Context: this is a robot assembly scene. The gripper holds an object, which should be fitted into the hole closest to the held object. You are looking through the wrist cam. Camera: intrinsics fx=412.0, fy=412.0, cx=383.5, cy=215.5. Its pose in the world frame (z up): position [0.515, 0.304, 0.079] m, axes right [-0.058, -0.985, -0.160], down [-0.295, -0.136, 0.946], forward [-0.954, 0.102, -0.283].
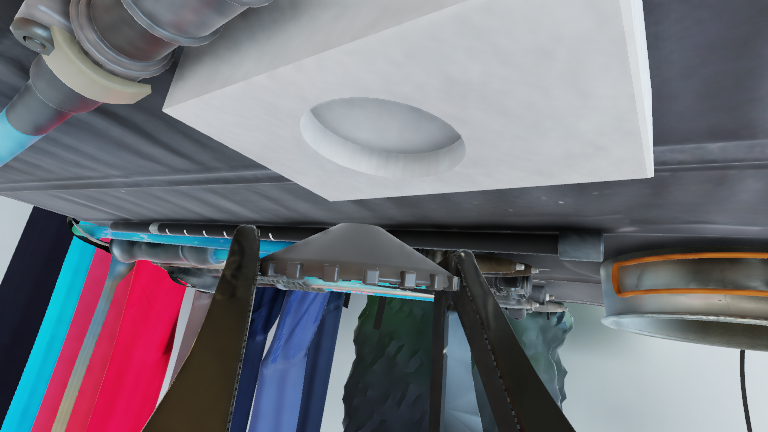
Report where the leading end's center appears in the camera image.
(360, 226)
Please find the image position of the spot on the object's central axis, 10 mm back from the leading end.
(356, 263)
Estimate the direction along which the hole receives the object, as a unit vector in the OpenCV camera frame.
[0.16, -0.95, 0.28]
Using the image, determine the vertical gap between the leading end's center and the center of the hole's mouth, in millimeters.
24.7 mm
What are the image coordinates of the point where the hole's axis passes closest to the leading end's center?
(367, 227)
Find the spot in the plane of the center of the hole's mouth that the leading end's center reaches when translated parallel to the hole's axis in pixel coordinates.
(375, 143)
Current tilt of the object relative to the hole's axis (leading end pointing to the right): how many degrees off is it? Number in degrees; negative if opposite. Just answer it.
-5
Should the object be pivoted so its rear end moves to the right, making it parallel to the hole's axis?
No
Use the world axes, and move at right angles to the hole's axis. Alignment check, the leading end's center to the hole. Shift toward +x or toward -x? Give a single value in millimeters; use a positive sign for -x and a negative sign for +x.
0.4
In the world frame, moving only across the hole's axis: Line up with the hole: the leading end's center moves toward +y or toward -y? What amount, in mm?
-y, 1.9 mm
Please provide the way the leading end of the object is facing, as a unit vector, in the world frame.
[0.14, 0.07, -0.99]
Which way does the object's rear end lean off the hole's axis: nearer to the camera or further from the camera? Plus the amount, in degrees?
Further, 7°
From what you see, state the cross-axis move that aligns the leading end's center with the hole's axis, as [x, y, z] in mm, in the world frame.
[-0.4, -1.9, 0.0]
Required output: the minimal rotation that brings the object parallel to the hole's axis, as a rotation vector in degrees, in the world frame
[-4, 8, 0]
